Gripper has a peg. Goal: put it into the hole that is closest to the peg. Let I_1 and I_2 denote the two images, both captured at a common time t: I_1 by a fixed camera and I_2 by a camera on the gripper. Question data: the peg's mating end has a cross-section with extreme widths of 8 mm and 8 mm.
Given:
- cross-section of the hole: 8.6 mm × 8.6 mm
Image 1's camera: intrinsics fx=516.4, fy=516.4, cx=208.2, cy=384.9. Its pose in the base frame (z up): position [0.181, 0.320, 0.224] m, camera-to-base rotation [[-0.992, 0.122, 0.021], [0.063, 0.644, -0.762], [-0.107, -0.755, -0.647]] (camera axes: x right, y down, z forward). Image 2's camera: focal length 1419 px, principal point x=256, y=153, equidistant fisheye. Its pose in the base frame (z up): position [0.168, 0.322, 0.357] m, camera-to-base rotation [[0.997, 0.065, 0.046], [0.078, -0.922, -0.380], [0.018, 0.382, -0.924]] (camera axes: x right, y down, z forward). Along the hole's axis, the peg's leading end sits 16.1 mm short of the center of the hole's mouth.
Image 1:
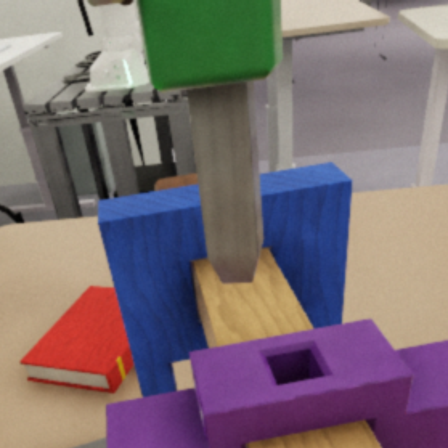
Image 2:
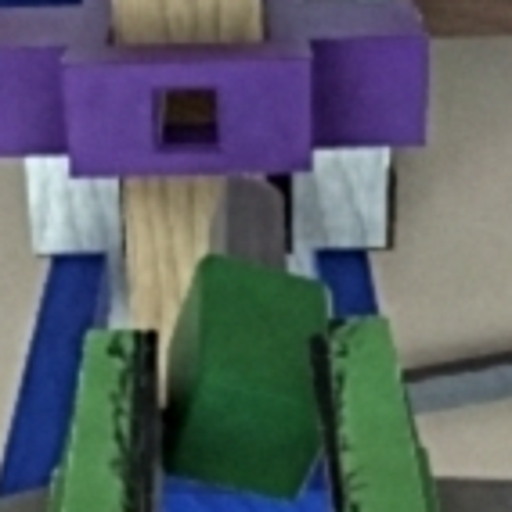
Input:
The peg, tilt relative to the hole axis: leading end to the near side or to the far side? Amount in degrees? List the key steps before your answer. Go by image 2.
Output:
If it were straight, the peg would be seen about 24° from end-on
It's seen about 31° from end-on
Its rear end leans 31 - 24 = 7° to the far side, so its leading end points to the near side
=> Near side, 7°
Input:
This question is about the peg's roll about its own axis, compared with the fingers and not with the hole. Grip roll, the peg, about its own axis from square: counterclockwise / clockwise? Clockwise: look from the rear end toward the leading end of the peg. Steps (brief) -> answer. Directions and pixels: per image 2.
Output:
Across its leading end, its midline runs from x=224, y=186 to x=266, y=197
Square in the fingers, that would run from x=223, y=192 to x=267, y=191
So it's rolled about 19° clockwise
=> Clockwise
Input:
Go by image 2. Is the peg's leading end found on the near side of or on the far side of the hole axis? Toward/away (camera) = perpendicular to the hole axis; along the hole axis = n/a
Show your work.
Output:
Image 2: leading end at x=245, y=191, hole at x=188, y=119
Image 1: leading end at x=239, y=277, hole at x=294, y=362
Let g be the gap along the axis, d the offset away from image 2's camera, and s the offset to the right in image 2
s ≈ 8.2 mm
In image 2 it looks 9.2 mm out along the axis: 0.36 g + 0.93 d - 0.05 s = 9.2
In image 1 it looks 13.9 mm out along the axis: 0.78 g + 0.6 d - 0.15 s = 13.9
Solving: g = 16.3 mm, d = 4.0 mm
=> Far side
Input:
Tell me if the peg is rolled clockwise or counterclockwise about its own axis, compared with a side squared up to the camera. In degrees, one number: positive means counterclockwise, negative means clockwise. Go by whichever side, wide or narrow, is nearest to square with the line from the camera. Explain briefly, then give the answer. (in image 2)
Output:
Across its leading end, its midline runs from x=224, y=186 to x=266, y=197
Square to the camera, that would run from x=223, y=192 to x=267, y=191
So it's rolled about 18° clockwise
=> -18
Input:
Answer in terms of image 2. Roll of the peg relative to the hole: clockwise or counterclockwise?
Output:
Clockwise
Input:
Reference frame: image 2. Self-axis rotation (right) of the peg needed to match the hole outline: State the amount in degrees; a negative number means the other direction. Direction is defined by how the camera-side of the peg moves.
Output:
-19
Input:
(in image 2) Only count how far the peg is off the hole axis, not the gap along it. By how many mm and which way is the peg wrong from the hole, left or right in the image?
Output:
8.2 mm right
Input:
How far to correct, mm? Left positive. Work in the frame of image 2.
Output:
8.2 mm
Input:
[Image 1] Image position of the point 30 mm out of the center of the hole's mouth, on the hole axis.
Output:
x=294, y=195
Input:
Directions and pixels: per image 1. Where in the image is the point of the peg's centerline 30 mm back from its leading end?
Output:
x=218, y=64
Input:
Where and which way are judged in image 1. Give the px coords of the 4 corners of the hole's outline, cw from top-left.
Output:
x=262, y=351, x=311, y=342, x=328, y=373, x=275, y=383
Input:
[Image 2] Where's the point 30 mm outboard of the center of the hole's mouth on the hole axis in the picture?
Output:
x=181, y=205
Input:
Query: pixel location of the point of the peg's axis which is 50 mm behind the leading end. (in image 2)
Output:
x=250, y=434
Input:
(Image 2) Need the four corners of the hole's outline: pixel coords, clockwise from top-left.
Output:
x=154, y=90, x=219, y=88, x=221, y=148, x=157, y=150
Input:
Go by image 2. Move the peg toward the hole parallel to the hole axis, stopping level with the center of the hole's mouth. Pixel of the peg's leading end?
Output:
x=244, y=147
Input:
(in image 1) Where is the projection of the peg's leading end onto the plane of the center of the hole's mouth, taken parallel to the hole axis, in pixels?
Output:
x=245, y=355
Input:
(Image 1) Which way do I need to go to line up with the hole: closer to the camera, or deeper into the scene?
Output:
Closer to the camera.
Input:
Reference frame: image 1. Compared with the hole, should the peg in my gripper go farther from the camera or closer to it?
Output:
It should go closer to the camera.
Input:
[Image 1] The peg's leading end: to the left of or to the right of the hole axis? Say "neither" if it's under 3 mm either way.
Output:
Left
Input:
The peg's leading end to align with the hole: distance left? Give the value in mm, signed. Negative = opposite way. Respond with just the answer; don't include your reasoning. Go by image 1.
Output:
-8.8
